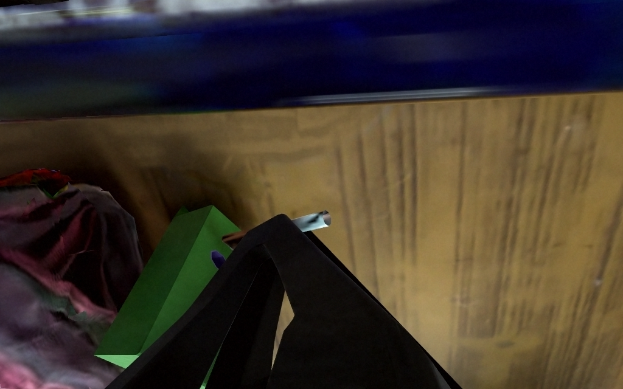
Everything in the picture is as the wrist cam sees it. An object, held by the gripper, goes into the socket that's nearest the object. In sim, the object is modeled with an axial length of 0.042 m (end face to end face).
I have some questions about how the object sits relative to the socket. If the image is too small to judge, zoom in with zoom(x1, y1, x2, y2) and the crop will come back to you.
zoom(180, 190, 280, 290)
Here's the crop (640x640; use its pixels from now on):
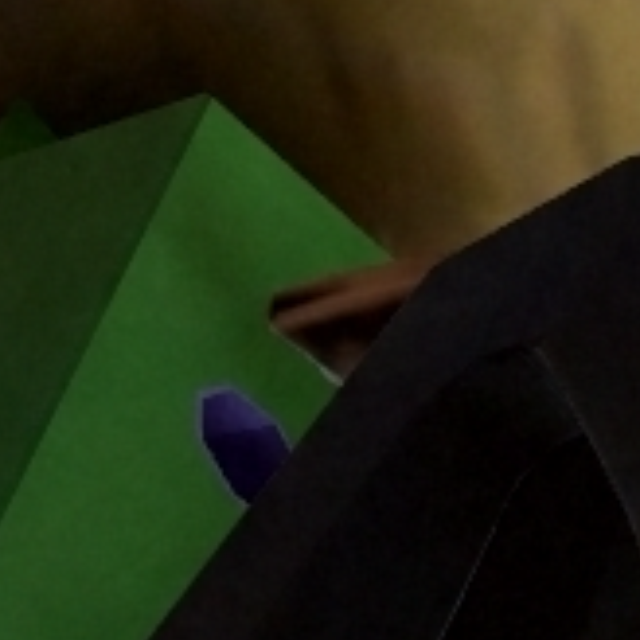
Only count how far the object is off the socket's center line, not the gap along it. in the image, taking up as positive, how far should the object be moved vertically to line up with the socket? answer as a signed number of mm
-5.3 mm
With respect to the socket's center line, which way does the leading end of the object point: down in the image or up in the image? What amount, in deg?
down, 1 degree
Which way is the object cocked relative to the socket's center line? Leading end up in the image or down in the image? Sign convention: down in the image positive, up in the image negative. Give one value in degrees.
1
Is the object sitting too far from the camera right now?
Yes
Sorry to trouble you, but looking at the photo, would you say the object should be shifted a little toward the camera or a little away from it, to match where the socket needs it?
toward
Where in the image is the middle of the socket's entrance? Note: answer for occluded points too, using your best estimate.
(254, 458)
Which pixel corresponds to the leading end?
(292, 348)
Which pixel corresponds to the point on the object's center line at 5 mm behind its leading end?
(358, 331)
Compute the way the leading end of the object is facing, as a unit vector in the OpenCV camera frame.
[-0.83, 0.25, 0.50]
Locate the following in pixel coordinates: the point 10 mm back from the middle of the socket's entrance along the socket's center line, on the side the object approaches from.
(388, 431)
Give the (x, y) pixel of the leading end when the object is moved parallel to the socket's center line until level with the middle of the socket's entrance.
(271, 353)
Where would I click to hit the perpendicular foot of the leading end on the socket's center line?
(276, 453)
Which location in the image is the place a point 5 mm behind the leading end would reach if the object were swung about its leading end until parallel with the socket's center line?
(357, 333)
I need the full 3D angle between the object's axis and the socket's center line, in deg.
1 degree
